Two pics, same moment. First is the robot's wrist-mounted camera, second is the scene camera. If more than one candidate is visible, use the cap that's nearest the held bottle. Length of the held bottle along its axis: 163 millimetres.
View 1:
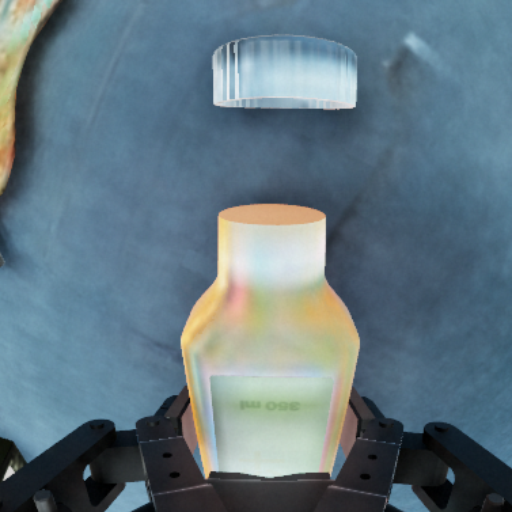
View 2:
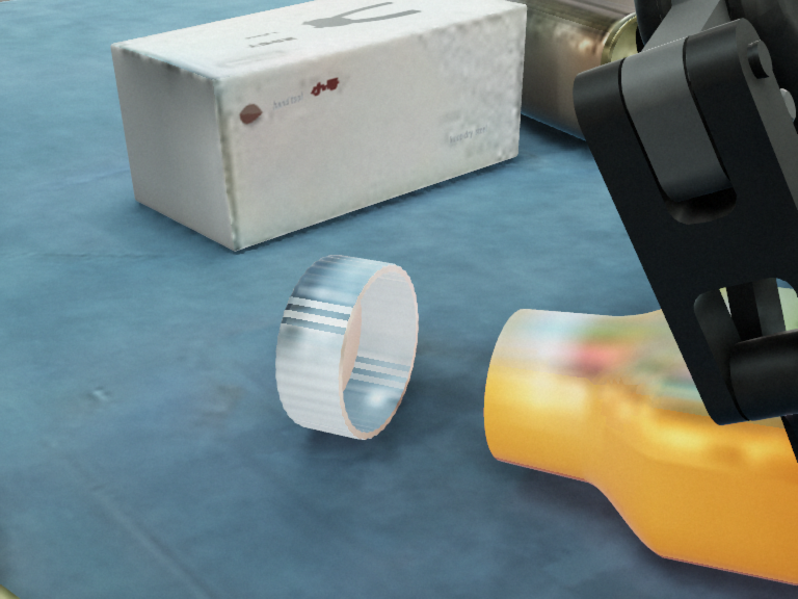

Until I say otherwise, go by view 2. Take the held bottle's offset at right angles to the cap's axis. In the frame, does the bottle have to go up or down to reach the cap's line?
It has to go up in the frame.

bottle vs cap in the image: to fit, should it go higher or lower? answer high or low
high

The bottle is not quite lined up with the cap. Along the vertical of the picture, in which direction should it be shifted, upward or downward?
Upward

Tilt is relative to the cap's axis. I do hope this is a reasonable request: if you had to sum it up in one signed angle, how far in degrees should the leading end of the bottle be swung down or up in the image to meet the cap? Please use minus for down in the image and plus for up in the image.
+2°

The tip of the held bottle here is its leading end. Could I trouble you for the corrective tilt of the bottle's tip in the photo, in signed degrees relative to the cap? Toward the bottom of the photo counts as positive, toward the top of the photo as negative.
-2°

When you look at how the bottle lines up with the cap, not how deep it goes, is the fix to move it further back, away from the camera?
Yes

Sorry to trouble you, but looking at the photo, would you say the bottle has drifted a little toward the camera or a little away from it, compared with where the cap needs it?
toward

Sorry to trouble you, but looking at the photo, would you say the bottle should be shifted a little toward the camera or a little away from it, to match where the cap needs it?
away
